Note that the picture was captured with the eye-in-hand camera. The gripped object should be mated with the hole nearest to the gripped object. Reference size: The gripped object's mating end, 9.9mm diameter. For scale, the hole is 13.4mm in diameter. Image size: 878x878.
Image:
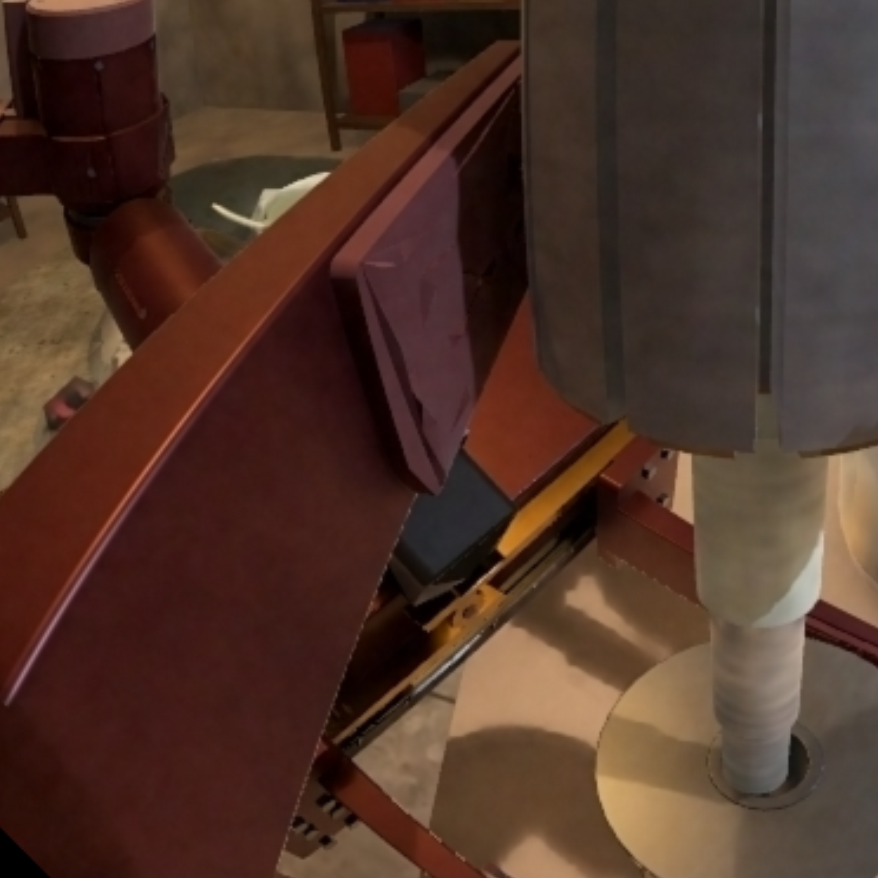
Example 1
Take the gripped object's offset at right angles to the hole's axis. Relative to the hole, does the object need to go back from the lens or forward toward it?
Back from the lens, 4 mm.
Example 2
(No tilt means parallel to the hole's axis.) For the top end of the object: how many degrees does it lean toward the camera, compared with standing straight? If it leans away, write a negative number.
-12°
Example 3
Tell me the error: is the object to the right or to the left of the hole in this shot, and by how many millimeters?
To the left, 2 millimeters
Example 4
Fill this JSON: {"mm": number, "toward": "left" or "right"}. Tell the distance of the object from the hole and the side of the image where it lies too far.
{"mm": 2, "toward": "left"}
